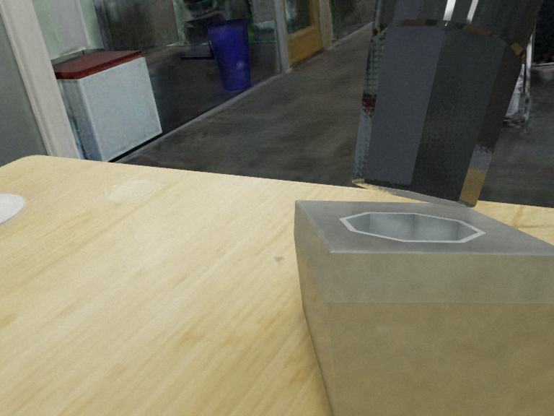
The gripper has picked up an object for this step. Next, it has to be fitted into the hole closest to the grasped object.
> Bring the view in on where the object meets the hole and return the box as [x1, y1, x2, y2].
[200, 0, 520, 320]
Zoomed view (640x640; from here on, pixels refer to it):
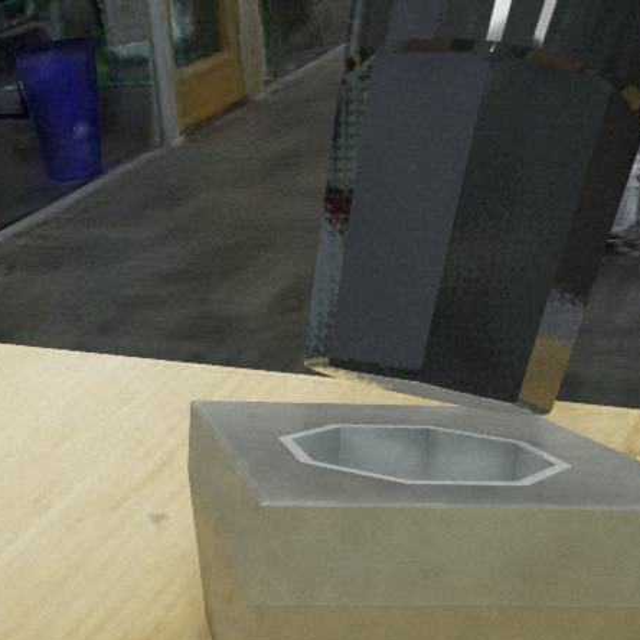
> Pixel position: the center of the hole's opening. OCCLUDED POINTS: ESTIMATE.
(419, 451)
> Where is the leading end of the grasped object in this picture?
(422, 391)
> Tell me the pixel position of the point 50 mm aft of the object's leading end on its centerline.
(472, 167)
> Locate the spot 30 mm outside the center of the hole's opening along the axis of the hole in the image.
(431, 315)
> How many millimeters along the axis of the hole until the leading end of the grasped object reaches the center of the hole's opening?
13.3 mm
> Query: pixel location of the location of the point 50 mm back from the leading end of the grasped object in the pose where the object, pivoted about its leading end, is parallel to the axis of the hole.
(441, 157)
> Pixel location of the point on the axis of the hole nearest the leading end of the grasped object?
(424, 392)
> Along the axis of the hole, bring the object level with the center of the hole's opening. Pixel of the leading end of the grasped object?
(417, 450)
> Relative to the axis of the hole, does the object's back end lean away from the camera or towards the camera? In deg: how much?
Away, 12 degrees
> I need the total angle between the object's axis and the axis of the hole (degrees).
14 degrees
